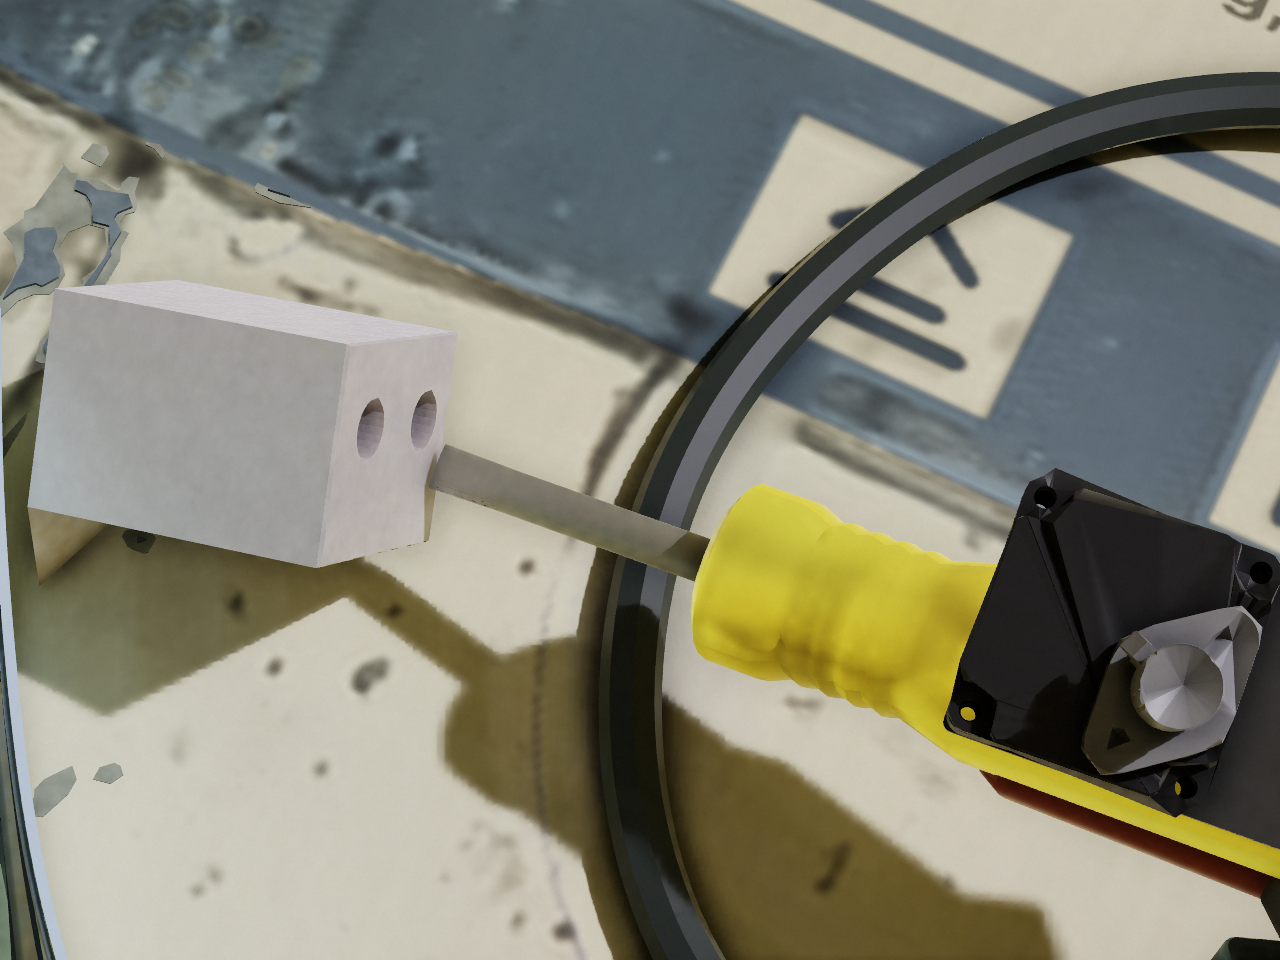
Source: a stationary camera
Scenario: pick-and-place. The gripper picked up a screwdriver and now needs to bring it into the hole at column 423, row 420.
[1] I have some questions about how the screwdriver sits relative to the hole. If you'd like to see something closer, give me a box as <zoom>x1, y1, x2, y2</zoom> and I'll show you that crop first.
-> <zoom>370, 360, 610, 600</zoom>
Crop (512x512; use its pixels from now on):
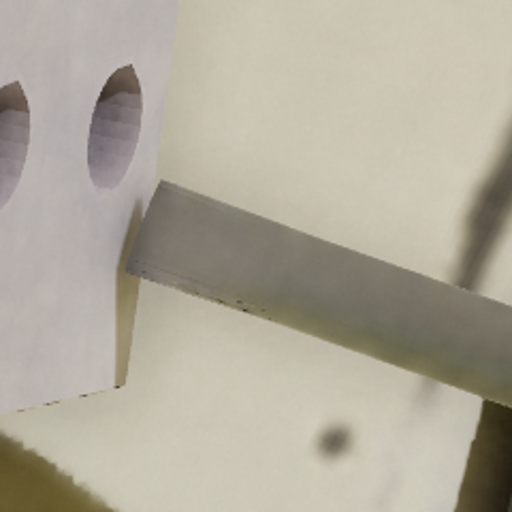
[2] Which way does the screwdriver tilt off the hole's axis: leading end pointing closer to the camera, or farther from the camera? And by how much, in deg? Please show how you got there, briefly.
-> If it were straight, the screwdriver would be seen about 68° from end-on
It's seen about 64° from end-on
Its tail end leans 68 - 64 = 4° closer to the camera, so its leading end points farther from the camera
Answer: 4° farther
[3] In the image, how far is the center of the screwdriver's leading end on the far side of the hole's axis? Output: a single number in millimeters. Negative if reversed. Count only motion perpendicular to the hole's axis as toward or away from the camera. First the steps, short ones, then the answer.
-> Leading end at (143, 225), hole at (115, 129)
Gap along the axis ≈ 1.2 mm
Pushed straight in, it lands at (126, 222)
Its miss has a component of 29.6 px farther from the camera
Scale that way ≈ 5.9 px/mm
Offset = 29.6 / 5.9 = 5.0 mm
Answer: 5.0
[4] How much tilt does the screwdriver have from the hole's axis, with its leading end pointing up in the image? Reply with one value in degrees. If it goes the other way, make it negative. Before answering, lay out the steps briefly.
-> Leading end at (143, 225)
20 mm back along its center line: (406, 319)
If it were straight, that would be at (423, 281)
The difference has a component of 40.0 px down in the image
At about 15.46 px/mm, that's 40.0 / 15.46 = 2.6 mm
Its tail end leans asin(2.6 / 20) = 7° that way, so its leading end points up in the image
Answer: 7
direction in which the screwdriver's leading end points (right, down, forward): [-0.87, -0.30, 0.39]
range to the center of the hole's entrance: 52.6 cm
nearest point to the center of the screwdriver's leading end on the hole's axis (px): (131, 132)
